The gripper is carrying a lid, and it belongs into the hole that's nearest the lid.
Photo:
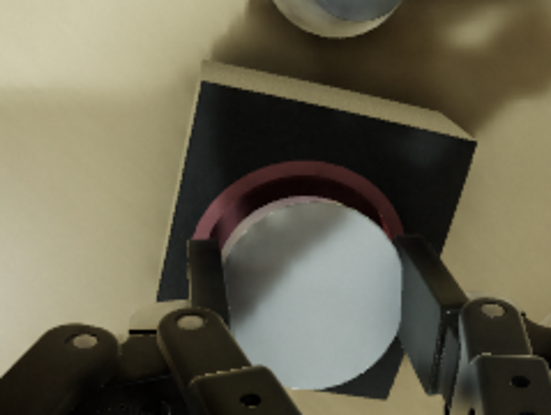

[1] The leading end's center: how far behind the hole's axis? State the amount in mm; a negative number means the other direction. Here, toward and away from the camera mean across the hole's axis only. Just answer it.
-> 0
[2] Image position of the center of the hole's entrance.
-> [299, 266]
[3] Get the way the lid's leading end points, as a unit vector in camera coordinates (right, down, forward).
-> [0.01, -0.05, 1.00]
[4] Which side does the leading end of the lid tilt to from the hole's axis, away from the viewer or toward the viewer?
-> Away
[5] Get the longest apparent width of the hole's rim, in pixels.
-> 192 px
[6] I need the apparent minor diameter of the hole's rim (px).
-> 171 px
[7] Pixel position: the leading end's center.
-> [303, 284]
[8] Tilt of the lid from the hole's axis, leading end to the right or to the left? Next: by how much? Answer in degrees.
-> Left, 5°
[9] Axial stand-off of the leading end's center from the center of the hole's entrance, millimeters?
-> 9 mm
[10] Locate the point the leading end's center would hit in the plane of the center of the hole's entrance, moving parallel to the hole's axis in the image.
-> [298, 268]
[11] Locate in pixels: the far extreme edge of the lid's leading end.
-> [326, 365]
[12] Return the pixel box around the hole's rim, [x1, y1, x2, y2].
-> [203, 175, 393, 348]
